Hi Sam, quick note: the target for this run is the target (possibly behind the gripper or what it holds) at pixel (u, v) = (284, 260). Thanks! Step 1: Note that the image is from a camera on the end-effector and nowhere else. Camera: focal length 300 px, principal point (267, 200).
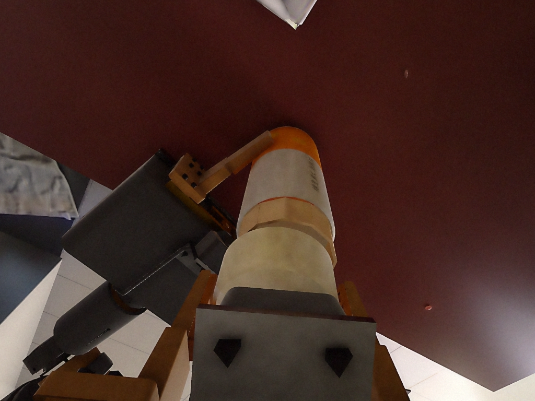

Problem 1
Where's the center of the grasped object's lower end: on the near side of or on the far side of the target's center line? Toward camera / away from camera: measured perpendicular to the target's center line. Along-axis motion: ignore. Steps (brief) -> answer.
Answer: Leading end at (276, 271), target at (284, 260)
Gap along the axis ≈ 2.5 mm
Pushed straight on, it lands at (277, 267)
Its miss has a component of 7.4 px to the far side
Scale that way ≈ 1.59 px/mm
Offset = 7.4 / 1.59 = 4.7 mm
So: far side
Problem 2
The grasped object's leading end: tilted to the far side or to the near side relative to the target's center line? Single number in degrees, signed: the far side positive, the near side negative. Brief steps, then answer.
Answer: Leading end at (276, 271)
10 mm back along its center line: (276, 287)
If it were straight, that would be at (276, 287)
The difference has a component of 0.2 px to the near side
At about 1.62 px/mm, that's 0.2 / 1.62 = 0.1 mm
Its back end leans asin(0.1 / 10) = 1° that way, so its leading end points to the far side
So: 1
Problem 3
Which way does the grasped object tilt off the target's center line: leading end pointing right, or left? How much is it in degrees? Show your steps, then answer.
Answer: Leading end at (276, 271)
10 mm back along its center line: (276, 287)
If it were straight, that would be at (276, 287)
The difference has a component of 0.1 px left
At about 2.28 px/mm, that's 0.1 / 2.28 = 0.0 mm
Its back end leans asin(0.0 / 10) = 0° that way
So: 0°
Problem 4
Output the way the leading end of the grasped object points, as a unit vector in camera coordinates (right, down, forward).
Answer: [0.06, -0.50, 0.86]
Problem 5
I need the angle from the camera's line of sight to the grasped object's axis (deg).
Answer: 44°
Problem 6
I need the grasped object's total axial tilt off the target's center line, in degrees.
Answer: 1°
